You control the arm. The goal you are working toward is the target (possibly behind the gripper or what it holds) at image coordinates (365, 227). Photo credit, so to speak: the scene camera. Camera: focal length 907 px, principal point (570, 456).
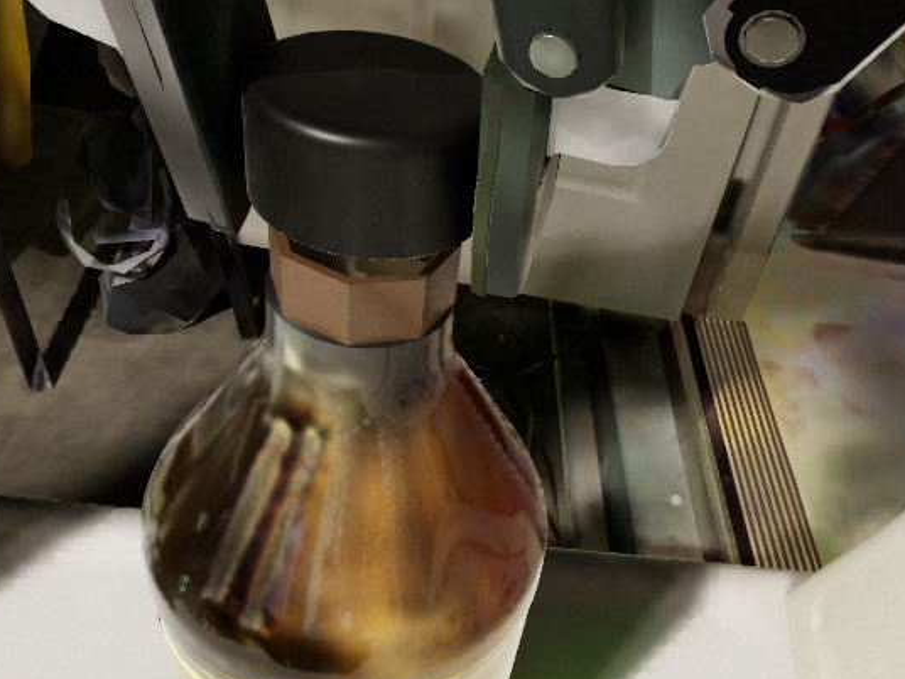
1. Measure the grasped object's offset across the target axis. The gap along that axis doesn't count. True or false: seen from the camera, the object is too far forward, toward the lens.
False
